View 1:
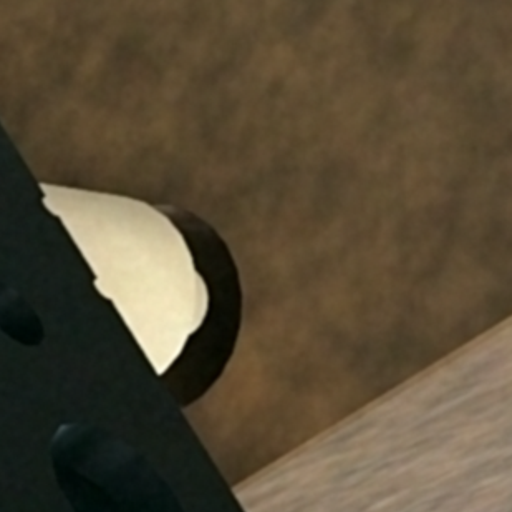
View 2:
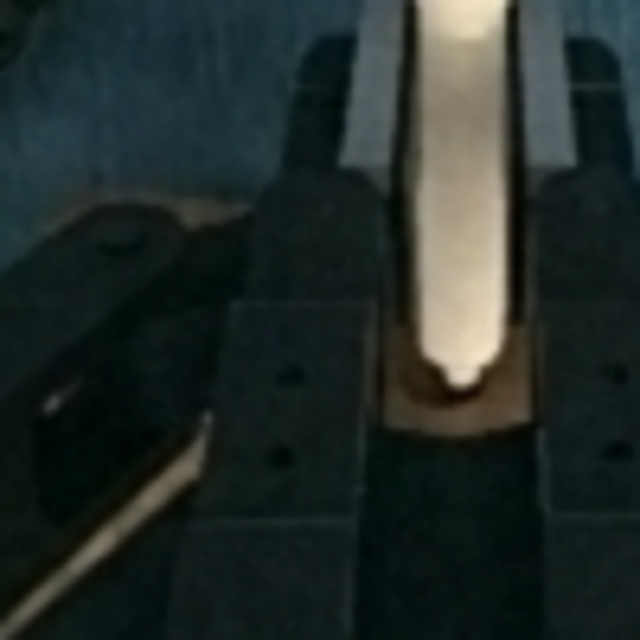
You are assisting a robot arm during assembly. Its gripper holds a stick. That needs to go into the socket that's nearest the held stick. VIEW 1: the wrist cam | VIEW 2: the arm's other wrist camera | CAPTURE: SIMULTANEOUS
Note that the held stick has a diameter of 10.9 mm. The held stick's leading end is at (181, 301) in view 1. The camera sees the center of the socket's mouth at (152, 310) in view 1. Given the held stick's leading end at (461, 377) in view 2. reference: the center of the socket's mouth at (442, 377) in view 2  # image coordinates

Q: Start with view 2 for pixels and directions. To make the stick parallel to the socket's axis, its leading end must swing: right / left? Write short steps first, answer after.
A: Leading end at (461, 377)
50 mm back along its center line: (462, 77)
If it were straight, that would be at (475, 69)
The difference has a component of 12.5 px left
At about 8.13 px/mm, that's 12.5 / 8.13 = 1.5 mm
Its back end leans asin(1.5 / 50) = 2° that way, so its leading end points right
=> Left
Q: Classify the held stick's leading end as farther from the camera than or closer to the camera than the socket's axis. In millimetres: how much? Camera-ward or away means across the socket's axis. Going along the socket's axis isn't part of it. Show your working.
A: View 2: leading end at (461, 377), socket at (442, 377)
View 1: leading end at (181, 301), socket at (152, 310)
Let g be the gap along the axis, d the offset away from view 2's camera, and s the offset to the right in view 2
s ≈ 2.6 mm
In view 2 it looks 0.0 mm out along the axis: 0.75 g + 0.66 d = 0.0
In view 1 it looks -0.8 mm across the axis (down is positive): -0.7 d - 0.72 s = -0.8
Solving: g = 1.3 mm, d = -1.5 mm
=> 1.5 mm closer
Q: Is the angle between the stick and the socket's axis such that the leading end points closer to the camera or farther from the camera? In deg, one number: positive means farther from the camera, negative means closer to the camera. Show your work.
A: Leading end at (461, 377)
50 mm back along its center line: (462, 77)
If it were straight, that would be at (475, 69)
The difference has a component of 8.4 px closer to the camera
At about 4.2 px/mm, that's 8.4 / 4.2 = 2.0 mm
Its back end leans asin(2.0 / 50) = 2° that way, so its leading end points farther from the camera
=> 2
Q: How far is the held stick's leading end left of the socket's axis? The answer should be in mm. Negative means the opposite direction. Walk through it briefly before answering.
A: Leading end at (461, 377), socket at (442, 377)
Gap along the axis ≈ 1.4 mm
Pushed straight in, it lands at (461, 384)
Its miss has a component of 18.7 px right
Scale that way ≈ 7.21 px/mm
Offset = 18.7 / 7.21 = 2.6 mm
=> -2.6
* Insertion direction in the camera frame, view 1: [0.62, 0.16, 0.77]
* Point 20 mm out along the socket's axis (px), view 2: (446, 262)
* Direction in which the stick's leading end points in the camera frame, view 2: [-0.07, 0.84, 0.54]
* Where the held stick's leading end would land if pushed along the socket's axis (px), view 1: (194, 304)
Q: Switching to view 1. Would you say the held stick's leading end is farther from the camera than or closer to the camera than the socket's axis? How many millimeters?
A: 2.9 mm closer
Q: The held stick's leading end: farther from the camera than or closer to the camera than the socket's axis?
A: Closer
